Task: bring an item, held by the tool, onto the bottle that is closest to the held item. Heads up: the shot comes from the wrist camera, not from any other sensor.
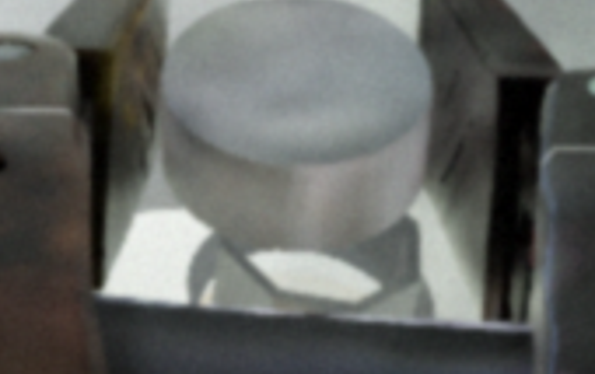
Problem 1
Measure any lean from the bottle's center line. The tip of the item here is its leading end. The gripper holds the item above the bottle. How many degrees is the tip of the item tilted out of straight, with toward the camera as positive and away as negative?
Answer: -6°
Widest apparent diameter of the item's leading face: 264 px
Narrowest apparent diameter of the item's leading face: 182 px
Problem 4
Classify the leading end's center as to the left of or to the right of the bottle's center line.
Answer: Left
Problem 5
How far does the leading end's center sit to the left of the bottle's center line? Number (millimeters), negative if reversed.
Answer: +4.4
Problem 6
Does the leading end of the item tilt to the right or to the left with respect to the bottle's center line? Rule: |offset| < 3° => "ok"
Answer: Right
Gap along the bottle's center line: 7.9 mm
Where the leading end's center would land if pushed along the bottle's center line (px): (283, 213)
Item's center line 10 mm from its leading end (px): (296, 78)
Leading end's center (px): (293, 154)
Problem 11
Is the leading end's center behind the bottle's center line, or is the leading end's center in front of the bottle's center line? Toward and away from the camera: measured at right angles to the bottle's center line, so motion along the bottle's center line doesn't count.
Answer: Behind
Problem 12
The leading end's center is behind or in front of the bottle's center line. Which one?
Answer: Behind
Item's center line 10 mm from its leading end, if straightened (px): (307, 74)
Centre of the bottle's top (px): (321, 233)
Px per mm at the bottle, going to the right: 9.5
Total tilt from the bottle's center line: 8°
